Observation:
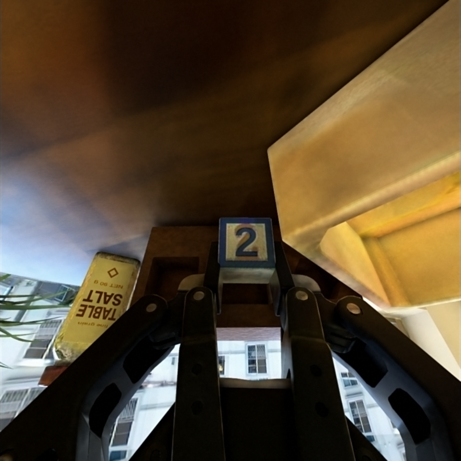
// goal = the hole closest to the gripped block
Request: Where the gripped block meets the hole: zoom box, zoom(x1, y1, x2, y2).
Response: zoom(190, 200, 330, 340)
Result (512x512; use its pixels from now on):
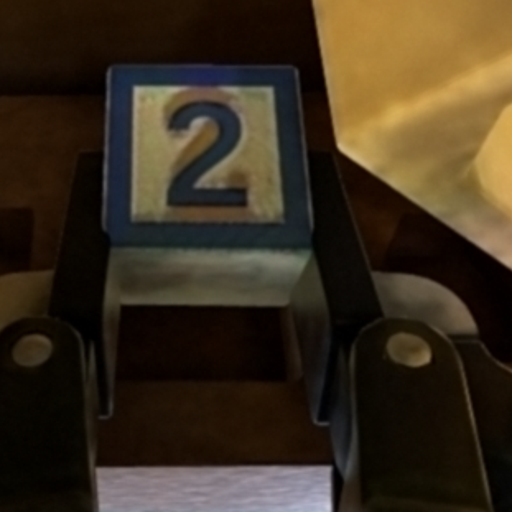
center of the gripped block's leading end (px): (200, 221)
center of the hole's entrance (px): (198, 286)
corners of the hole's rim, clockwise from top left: (109, 205), (281, 203), (303, 380), (103, 382)
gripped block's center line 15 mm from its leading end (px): (203, 190)
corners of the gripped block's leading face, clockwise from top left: (120, 145), (276, 144), (289, 307), (116, 307)
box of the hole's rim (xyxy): [103, 203, 303, 382]
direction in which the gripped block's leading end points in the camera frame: [0.02, 0.47, 0.88]
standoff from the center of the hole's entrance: 10 mm
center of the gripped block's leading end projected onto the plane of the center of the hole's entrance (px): (199, 246)
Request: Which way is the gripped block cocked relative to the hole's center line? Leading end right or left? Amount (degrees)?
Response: left, 1°
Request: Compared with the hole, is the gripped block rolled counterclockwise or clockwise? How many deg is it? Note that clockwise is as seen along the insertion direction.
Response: clockwise, 1°
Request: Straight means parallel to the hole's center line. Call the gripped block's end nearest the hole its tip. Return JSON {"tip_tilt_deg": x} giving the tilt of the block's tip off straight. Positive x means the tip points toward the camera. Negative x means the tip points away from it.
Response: {"tip_tilt_deg": -9}
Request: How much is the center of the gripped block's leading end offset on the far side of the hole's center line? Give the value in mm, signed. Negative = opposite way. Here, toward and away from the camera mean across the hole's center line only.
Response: 8
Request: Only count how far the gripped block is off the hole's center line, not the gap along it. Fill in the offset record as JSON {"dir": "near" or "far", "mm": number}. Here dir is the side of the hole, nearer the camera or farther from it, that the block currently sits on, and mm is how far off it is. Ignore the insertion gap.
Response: {"dir": "far", "mm": 8}
